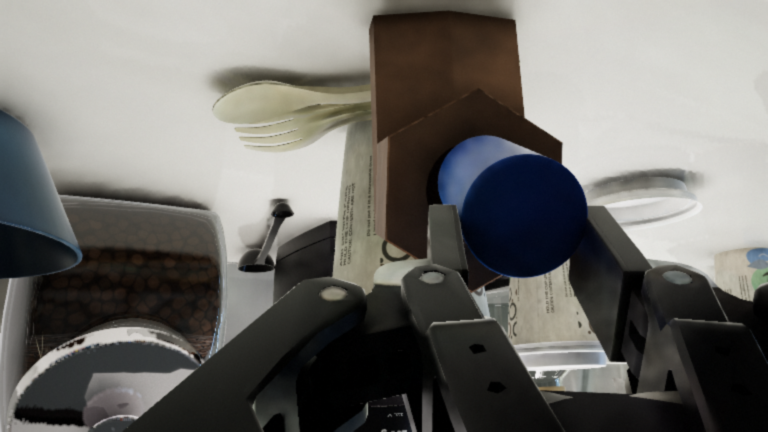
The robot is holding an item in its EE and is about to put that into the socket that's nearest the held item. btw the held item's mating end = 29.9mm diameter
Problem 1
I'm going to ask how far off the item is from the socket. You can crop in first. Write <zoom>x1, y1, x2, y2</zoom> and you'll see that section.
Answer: <zoom>360, 110, 570, 320</zoom>
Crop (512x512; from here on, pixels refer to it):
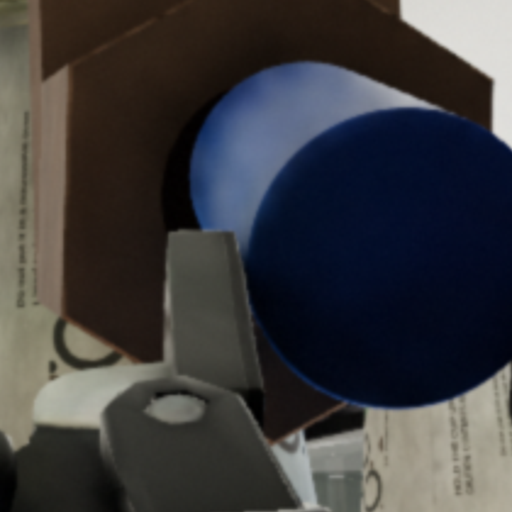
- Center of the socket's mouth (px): (281, 197)
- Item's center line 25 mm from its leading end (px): (336, 205)
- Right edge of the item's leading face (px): (415, 176)
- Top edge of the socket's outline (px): (281, 75)
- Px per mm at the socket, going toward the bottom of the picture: 7.4
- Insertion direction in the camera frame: [-0.10, -0.04, 0.99]
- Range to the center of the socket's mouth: 22.3 cm
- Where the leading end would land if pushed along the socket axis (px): (292, 175)
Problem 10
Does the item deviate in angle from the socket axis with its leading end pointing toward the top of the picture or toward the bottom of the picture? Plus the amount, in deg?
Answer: Up, 9 degrees
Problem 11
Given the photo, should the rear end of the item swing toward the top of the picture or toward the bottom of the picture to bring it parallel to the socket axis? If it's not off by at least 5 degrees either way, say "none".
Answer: Up
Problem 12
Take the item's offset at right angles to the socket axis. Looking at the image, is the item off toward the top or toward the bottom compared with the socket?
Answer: It's off toward the top of the image.
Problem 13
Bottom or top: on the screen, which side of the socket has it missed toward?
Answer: top
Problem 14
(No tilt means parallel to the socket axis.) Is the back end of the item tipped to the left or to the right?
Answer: left
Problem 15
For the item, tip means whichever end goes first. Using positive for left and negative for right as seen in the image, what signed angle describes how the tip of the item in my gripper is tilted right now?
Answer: -5°
